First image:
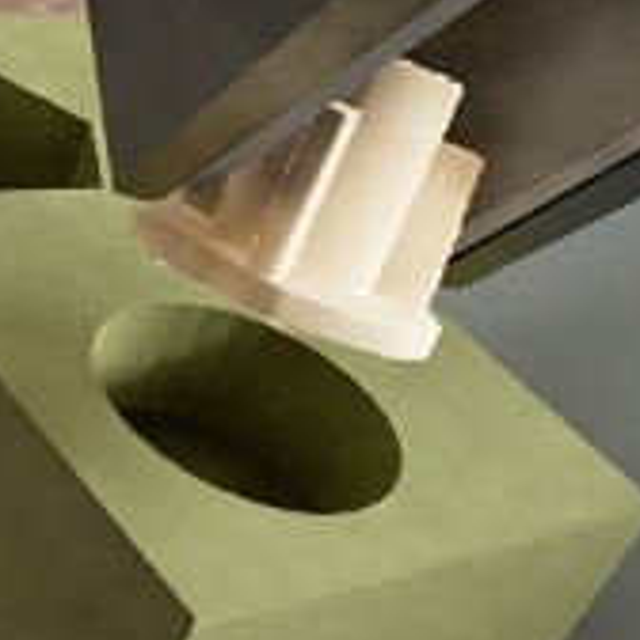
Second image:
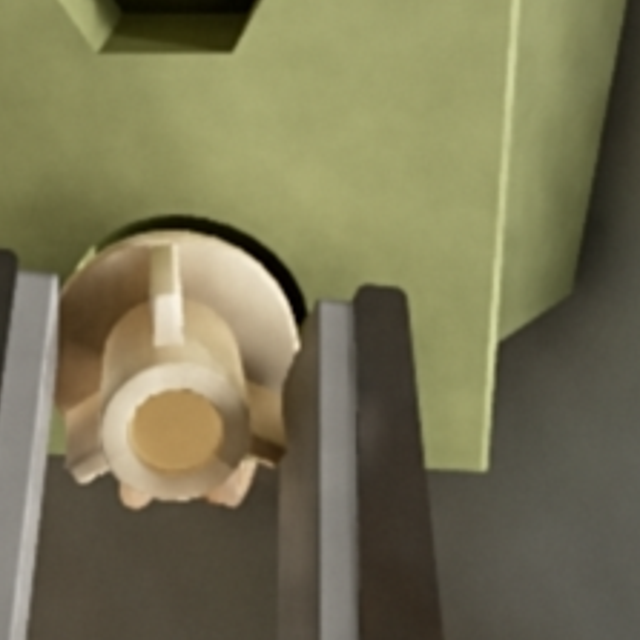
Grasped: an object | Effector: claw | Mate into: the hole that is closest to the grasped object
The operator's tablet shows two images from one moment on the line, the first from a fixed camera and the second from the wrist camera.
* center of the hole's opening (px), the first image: (249, 401)
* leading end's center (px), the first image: (275, 290)
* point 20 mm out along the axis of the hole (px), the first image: (361, 177)
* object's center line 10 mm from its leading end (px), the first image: (331, 164)
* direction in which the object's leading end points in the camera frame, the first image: [-0.37, 0.89, 0.25]
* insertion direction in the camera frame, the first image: [-0.33, 0.79, 0.52]
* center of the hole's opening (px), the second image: (188, 322)
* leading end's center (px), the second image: (171, 350)
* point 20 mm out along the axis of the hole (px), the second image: (150, 443)
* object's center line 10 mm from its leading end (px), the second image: (173, 391)
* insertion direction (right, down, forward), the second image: [0.11, -0.54, 0.84]
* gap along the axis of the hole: 0.87 cm
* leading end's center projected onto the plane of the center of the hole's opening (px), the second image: (186, 303)
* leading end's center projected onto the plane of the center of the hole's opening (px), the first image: (230, 381)
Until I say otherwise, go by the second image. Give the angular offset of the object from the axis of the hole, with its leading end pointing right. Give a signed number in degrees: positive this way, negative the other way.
-8
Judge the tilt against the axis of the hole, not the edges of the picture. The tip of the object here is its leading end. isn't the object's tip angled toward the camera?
no
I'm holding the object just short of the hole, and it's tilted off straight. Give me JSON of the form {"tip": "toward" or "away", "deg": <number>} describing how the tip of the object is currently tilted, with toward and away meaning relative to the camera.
{"tip": "away", "deg": 15}
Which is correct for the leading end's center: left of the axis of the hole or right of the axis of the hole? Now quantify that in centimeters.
0.08 cm left
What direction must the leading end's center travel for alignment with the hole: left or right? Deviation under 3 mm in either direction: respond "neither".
neither
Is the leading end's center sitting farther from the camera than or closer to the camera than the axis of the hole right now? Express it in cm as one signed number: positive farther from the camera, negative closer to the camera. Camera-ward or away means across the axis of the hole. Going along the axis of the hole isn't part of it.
-0.22
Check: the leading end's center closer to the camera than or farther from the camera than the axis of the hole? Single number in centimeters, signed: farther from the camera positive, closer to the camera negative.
-0.22
